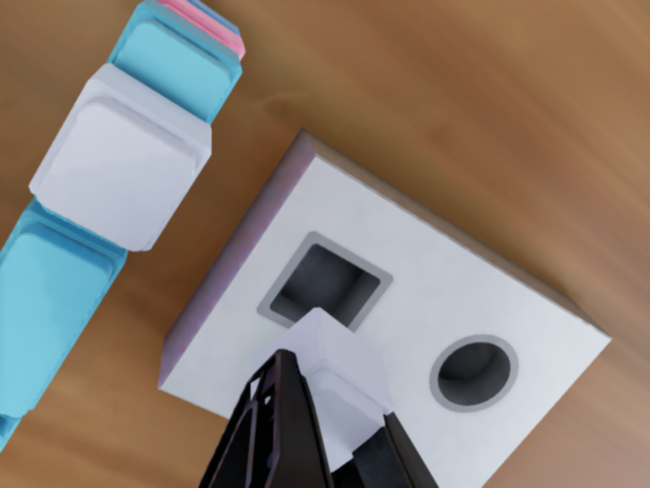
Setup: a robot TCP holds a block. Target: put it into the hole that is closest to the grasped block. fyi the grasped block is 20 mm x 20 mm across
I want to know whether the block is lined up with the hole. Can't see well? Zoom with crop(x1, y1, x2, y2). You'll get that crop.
crop(170, 140, 490, 460)
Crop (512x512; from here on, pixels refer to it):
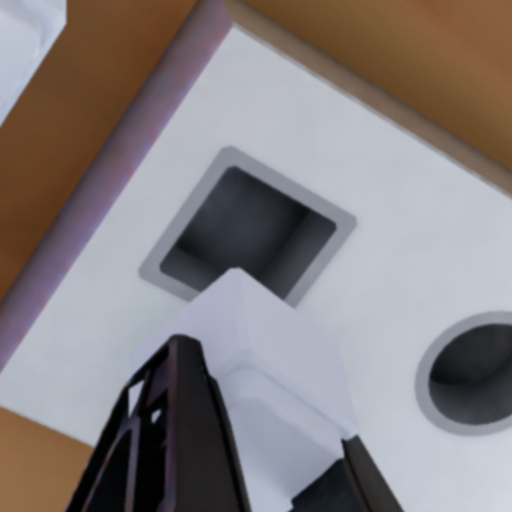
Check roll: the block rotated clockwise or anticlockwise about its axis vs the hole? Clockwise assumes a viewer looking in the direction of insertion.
Clockwise
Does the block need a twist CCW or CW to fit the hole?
It needs a 10.4° twist CCW.
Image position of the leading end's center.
(234, 350)
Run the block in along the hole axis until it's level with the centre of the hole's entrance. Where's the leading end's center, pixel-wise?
(205, 237)
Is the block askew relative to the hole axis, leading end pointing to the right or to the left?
Right
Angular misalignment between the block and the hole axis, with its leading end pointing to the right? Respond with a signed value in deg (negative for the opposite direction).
+5.7
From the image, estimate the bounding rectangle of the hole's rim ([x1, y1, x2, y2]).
[156, 162, 339, 325]
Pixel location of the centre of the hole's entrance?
(248, 247)
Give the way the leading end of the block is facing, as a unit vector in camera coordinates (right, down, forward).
[-0.08, -0.52, 0.85]
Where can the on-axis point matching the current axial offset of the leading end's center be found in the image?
(285, 360)
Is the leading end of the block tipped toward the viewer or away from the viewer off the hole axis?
Toward
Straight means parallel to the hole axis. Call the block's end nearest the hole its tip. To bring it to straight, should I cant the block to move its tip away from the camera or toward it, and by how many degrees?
Tip away from the camera, 6.9°
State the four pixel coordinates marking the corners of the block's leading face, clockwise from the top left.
(125, 355), (235, 262), (342, 344), (234, 428)
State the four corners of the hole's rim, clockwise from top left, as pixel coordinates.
(230, 162), (339, 225), (265, 325), (156, 269)
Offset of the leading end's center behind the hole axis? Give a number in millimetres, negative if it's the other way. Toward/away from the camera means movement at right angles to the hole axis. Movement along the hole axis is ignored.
-3.9
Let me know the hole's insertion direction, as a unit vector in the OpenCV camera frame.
[-0.15, -0.40, 0.91]
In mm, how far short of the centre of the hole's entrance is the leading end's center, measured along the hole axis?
32.2 mm
